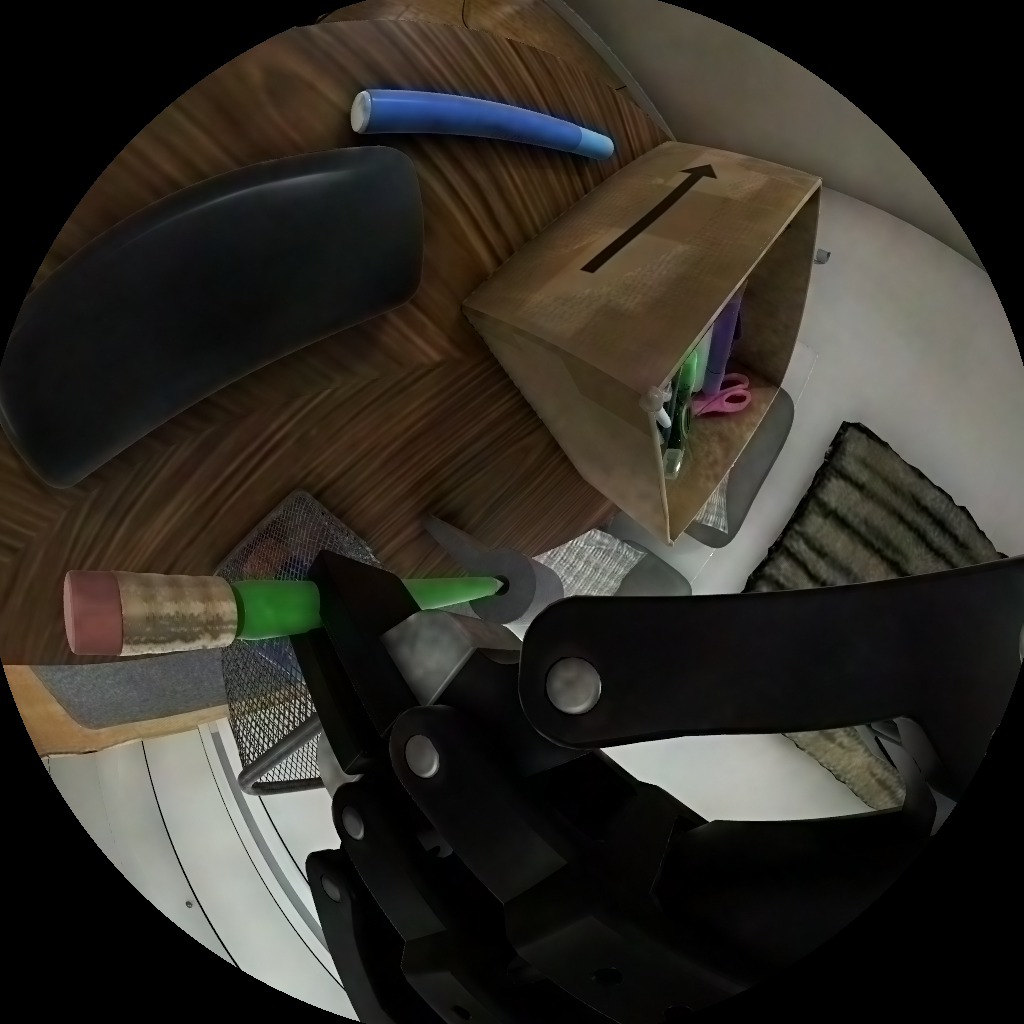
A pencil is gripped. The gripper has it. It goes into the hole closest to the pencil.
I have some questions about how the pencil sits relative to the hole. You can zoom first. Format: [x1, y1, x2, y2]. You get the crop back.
[440, 520, 540, 620]
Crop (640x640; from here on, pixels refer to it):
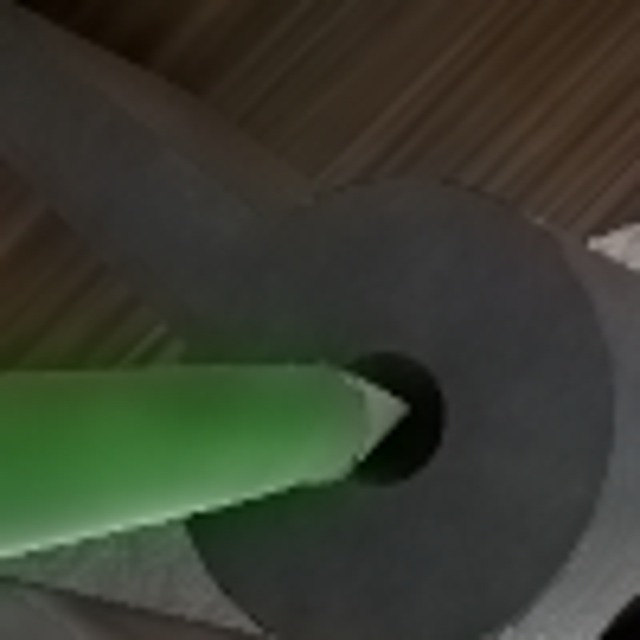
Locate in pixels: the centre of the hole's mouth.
(382, 418)
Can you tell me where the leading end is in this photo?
(399, 408)
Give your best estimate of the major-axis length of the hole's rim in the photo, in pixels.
136
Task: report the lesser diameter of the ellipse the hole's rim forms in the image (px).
122
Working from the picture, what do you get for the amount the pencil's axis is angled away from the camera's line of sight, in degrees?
15
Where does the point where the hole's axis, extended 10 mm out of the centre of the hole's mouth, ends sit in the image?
(329, 403)
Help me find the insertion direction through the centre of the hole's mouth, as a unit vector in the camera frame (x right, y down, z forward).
[0.39, 0.30, 0.87]
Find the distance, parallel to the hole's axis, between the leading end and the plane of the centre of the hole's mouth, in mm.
2.6 mm
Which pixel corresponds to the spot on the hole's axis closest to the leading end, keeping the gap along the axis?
(369, 414)
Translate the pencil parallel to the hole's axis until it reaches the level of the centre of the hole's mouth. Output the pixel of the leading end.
(412, 412)
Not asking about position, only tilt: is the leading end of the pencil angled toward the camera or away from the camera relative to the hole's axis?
Away
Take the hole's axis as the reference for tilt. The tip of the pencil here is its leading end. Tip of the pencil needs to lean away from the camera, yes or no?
No
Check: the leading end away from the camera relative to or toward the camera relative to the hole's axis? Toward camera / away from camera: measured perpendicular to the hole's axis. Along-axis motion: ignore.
Toward
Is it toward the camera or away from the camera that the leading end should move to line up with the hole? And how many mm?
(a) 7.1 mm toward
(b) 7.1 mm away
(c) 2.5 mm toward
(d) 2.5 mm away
d
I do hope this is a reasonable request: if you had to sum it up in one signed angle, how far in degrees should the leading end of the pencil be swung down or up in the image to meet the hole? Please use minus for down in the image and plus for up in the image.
-6°
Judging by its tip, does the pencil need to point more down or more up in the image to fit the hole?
down
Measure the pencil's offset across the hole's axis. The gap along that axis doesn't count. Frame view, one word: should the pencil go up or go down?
down
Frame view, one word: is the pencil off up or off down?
up
